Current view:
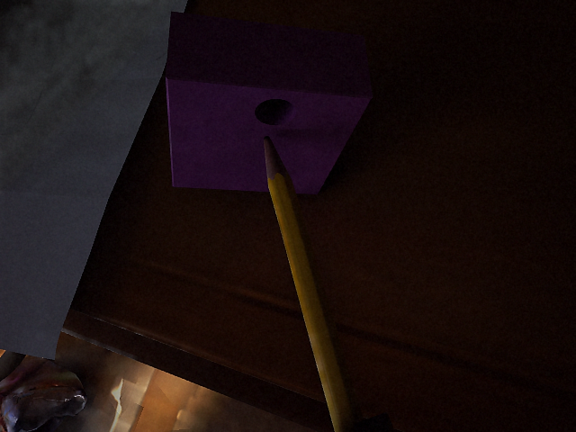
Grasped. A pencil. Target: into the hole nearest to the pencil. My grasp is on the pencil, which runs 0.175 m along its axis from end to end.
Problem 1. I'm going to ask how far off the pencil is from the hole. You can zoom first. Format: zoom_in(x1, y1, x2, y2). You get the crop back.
zoom_in(170, 60, 340, 230)
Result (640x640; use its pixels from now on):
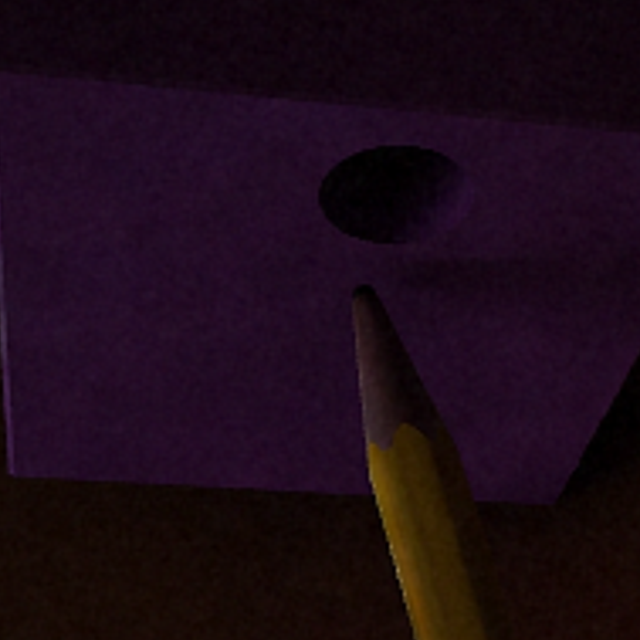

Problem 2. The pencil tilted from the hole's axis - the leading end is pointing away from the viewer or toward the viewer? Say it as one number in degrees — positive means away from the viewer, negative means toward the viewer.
3

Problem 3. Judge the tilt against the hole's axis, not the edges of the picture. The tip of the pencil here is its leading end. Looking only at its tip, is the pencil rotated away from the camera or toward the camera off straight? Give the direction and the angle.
Away from the camera, 3°

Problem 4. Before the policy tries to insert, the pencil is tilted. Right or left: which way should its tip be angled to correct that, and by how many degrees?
Right, 12 degrees

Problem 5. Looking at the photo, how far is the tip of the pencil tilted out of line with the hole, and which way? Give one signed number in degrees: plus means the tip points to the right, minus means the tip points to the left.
-12°

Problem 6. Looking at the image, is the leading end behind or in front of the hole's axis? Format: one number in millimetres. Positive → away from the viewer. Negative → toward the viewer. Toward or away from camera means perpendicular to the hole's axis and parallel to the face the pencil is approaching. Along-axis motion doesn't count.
10

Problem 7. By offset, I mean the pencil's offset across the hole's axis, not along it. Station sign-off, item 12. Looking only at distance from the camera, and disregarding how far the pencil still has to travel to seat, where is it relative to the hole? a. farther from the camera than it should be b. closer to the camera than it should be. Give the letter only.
a

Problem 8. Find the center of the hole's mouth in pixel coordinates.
(396,196)

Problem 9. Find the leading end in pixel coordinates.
(361,287)

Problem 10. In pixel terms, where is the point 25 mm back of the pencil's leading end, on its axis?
(435,550)

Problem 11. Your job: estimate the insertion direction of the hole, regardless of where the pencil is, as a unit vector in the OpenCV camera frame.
[-0.04, -0.91, 0.41]

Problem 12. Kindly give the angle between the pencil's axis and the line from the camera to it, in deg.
54 degrees

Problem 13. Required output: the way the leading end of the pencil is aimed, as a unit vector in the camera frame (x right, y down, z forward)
[-0.24, -0.87, 0.43]

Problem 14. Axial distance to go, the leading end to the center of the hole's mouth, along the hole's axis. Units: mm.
2 mm

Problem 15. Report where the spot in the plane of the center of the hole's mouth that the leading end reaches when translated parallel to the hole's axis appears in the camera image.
(361,268)
